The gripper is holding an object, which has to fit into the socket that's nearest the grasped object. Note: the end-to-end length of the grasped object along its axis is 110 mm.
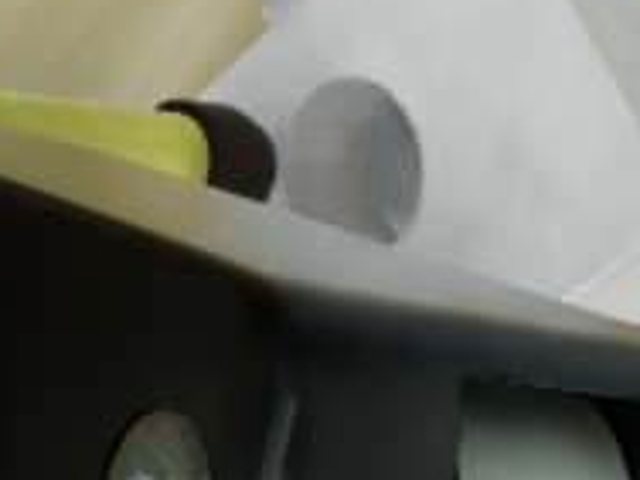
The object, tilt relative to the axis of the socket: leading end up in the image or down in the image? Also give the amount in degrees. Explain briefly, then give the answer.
Leading end at (238, 167)
20 mm back along its center line: (93, 144)
If it were straight, that would be at (86, 169)
The difference has a component of 24.8 px up in the image
At about 10.91 px/mm, that's 24.8 / 10.91 = 2.3 mm
Its tail end leans asin(2.3 / 20) = 7° that way, so its leading end points down in the image
=> Down, 7 degrees

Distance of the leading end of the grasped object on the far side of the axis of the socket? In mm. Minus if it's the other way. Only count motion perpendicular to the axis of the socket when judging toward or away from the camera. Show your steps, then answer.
Leading end at (238, 167), socket at (351, 168)
Gap along the axis ≈ 5.8 mm
Pushed straight in, it lands at (278, 167)
Its miss has a component of 72.9 px away from the camera
Scale that way ≈ 7.49 px/mm
Offset = 72.9 / 7.49 = 9.7 mm
=> 9.7

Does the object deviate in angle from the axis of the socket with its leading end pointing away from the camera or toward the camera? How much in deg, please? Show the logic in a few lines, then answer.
If it were straight, the object would be seen about 44° from end-on
It's seen about 42° from end-on
Its tail end leans 44 - 42 = 2° toward the camera, so its leading end points away from the camera
=> Away, 2 degrees

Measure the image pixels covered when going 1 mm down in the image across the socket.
10.2

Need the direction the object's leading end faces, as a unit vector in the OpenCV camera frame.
[0.60, 0.10, 0.79]
